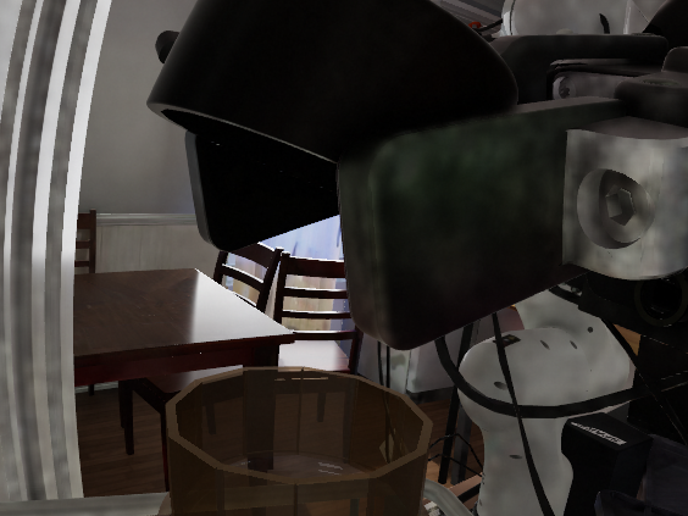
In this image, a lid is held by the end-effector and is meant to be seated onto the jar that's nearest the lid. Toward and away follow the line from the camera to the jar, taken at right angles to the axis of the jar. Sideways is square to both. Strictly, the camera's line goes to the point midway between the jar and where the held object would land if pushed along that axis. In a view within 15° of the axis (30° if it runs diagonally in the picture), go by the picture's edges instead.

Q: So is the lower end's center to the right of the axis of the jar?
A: no
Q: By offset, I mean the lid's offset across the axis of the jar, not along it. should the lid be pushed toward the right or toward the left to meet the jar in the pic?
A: toward the right
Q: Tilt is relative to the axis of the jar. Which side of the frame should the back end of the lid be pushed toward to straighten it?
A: Left
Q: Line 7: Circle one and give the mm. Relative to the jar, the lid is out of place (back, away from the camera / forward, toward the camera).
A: Back, away from the camera, 1.4 mm
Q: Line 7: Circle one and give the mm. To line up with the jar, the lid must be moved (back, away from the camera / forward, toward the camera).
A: Forward, toward the camera, 1.4 mm
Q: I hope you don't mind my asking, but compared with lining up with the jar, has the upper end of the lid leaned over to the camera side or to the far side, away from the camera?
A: Far side
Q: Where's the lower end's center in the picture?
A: [303, 168]
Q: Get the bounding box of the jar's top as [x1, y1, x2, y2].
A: [166, 365, 433, 483]
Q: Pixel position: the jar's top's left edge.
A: [167, 403]
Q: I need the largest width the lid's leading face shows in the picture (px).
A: 341 px
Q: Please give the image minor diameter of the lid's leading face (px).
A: 30 px
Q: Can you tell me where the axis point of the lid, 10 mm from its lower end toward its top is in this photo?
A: [335, 98]
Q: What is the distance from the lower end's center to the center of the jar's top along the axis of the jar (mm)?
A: 33.0 mm
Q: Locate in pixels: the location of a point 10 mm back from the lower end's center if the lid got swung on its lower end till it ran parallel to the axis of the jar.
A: [317, 91]
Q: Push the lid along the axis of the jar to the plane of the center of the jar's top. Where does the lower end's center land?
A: [277, 407]
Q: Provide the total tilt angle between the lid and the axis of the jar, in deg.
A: 16 deg
